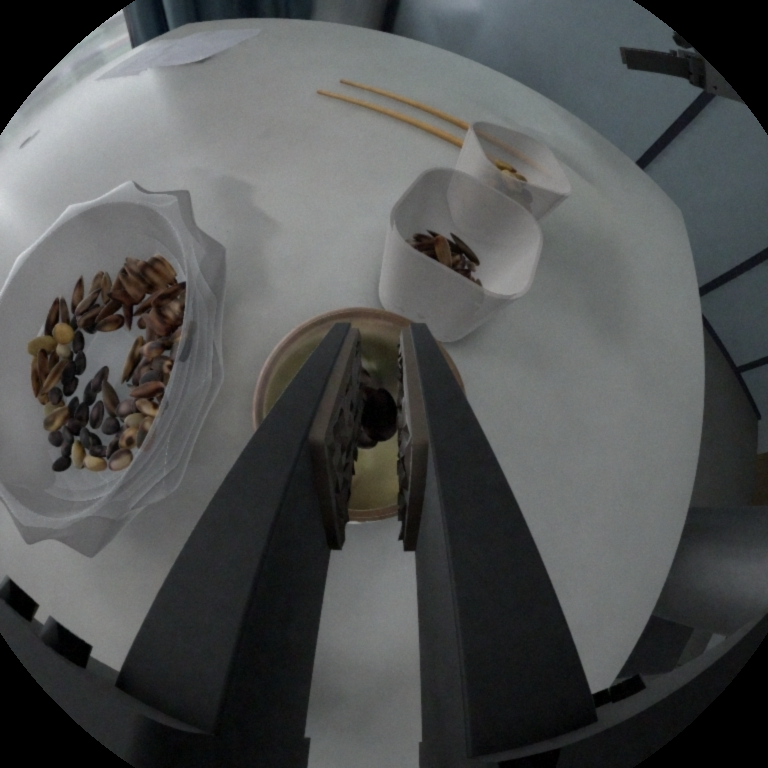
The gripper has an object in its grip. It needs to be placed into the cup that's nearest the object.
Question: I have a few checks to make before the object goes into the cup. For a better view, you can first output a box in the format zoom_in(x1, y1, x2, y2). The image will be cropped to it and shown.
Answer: zoom_in(120, 190, 570, 640)
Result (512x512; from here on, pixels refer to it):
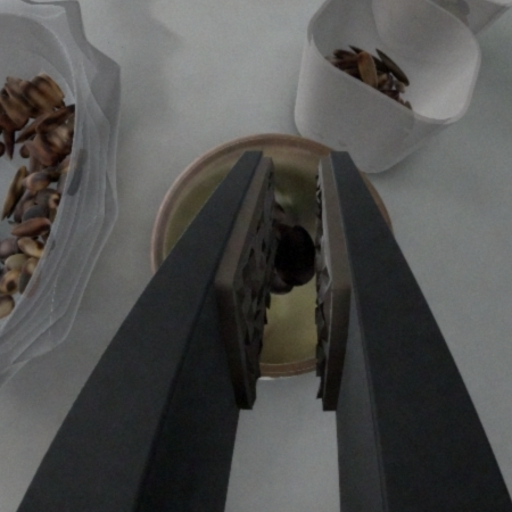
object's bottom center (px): (296, 255)
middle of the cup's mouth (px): (277, 248)
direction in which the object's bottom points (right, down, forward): [-0.05, 0.07, 1.00]
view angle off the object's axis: 2.7 degrees
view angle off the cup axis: 10.5 degrees

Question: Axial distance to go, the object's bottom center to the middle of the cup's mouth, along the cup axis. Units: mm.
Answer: Hard to tell from nearly end-on: probably 0 to 10 mm. A side view would settle it.
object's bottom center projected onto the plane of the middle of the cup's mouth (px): (294, 257)
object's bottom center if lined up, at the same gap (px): (279, 246)

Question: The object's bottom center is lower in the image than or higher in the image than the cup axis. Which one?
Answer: lower

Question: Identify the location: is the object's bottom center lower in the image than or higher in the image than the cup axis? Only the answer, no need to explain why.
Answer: lower

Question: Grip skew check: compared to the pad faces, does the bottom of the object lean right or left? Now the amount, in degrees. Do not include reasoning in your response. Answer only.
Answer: 3.8 degrees left

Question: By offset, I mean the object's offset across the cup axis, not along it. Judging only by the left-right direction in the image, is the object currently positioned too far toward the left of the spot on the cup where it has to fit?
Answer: No

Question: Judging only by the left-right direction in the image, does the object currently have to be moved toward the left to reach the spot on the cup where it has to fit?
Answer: Yes
